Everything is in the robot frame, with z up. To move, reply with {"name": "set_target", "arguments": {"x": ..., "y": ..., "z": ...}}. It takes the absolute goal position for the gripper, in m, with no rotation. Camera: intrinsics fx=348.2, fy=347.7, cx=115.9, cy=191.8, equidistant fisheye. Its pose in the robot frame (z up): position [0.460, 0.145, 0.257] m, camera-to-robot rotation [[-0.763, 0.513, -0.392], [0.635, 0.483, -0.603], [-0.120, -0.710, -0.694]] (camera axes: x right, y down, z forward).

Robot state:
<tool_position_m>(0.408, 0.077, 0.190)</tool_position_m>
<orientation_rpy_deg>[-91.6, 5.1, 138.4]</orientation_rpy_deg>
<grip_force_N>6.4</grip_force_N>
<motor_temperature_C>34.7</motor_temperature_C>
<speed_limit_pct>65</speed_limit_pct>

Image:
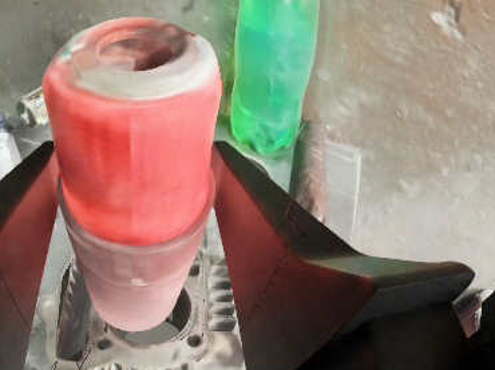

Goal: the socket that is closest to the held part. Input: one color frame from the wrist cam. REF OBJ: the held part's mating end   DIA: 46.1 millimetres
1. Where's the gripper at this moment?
(0.408, 0.077, 0.190)

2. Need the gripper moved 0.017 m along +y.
{"name": "set_target", "arguments": {"x": 0.408, "y": 0.094, "z": 0.190}}

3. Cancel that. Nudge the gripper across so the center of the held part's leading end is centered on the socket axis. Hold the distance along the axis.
{"name": "set_target", "arguments": {"x": 0.402, "y": 0.082, "z": 0.190}}
